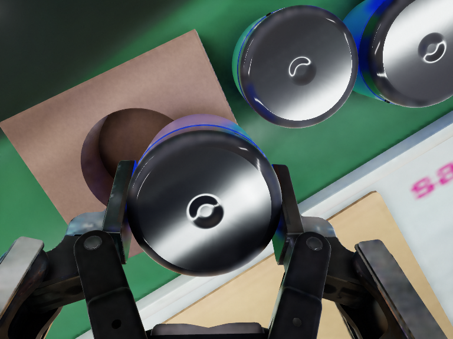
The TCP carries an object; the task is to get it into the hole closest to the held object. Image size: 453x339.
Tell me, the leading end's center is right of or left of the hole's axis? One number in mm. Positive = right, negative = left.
31.5
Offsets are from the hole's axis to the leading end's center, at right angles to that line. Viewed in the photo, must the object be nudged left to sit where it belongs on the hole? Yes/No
Yes
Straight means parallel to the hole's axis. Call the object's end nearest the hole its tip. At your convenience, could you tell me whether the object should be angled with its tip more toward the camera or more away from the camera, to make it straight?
Toward
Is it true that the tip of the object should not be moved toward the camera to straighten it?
No
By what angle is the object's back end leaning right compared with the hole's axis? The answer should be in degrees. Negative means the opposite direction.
0.3
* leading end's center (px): (202, 172)
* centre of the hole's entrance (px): (140, 165)
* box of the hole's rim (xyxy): [80, 108, 197, 217]
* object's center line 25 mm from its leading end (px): (204, 187)
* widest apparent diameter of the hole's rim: 119 px
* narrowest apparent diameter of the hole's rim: 108 px
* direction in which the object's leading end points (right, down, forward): [-0.08, -0.26, 0.96]
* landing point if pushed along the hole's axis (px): (202, 167)
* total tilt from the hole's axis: 4.5°
